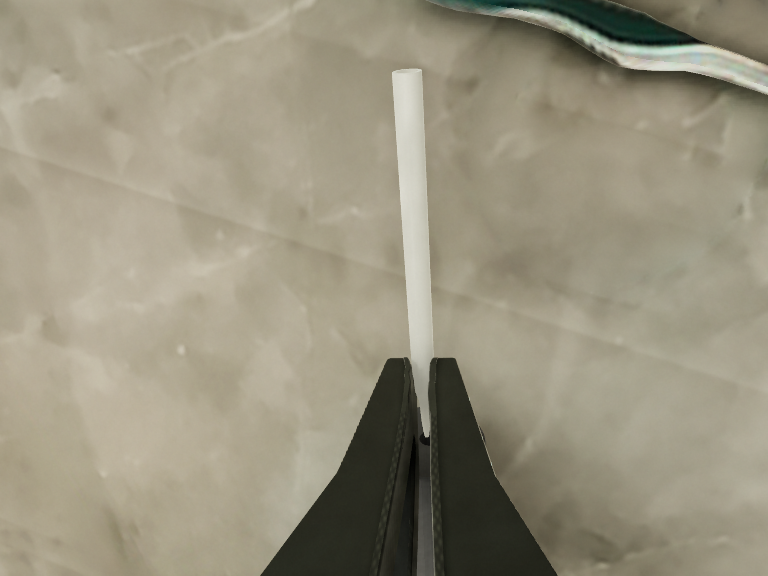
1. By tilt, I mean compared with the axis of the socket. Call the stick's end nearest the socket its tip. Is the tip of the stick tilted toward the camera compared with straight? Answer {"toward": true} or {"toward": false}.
{"toward": false}
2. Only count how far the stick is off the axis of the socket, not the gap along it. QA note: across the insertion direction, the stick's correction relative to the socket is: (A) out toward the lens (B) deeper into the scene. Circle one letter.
B
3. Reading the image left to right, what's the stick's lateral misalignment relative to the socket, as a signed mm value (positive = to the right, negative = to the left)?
-1 mm
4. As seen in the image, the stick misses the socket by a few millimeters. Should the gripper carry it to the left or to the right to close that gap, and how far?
To the right, 1 mm
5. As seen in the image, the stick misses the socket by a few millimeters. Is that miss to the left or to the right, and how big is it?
To the left, 1 mm
